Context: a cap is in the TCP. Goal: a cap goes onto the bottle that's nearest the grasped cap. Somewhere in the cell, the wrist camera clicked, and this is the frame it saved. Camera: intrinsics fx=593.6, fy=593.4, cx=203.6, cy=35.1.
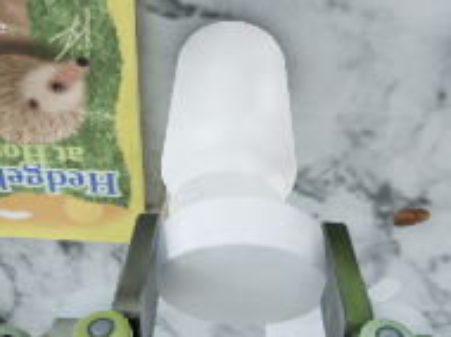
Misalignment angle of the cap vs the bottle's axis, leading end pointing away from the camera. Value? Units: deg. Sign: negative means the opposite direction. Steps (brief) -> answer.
Leading end at (241, 244)
10 mm back along its center line: (241, 278)
If it were straight, that would be at (241, 274)
The difference has a component of 4.2 px away from the camera
At about 2.4 px/mm, that's 4.2 / 2.4 = 1.8 mm
Its rear end leans asin(1.8 / 10) = 10° that way, so its leading end points towards the camera
Answer: -10

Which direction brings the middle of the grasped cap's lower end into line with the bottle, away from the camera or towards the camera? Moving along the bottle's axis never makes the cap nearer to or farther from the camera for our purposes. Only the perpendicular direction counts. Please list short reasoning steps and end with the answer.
Leading end at (241, 244), bottle at (227, 213)
Gap along the axis ≈ 33.7 mm
Pushed straight on, it lands at (241, 160)
Its miss has a component of 53.2 px towards the camera
Scale that way ≈ 2.12 px/mm
Offset = 53.2 / 2.12 = 25.1 mm
Answer: Away

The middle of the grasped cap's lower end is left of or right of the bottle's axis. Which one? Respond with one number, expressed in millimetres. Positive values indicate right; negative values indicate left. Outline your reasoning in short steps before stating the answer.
Leading end at (241, 244), bottle at (227, 213)
Gap along the axis ≈ 33.7 mm
Pushed straight on, it lands at (241, 160)
Its miss has a component of 13.4 px right
Scale that way ≈ 2.94 px/mm
Offset = 13.4 / 2.94 = 4.6 mm
Answer: +4.6

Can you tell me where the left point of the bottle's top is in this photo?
(168, 211)

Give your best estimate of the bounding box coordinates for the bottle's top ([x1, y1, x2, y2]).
[169, 170, 286, 251]

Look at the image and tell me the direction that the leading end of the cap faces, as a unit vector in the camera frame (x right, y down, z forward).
[0.05, -0.66, 0.75]

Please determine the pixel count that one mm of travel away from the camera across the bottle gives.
2.0
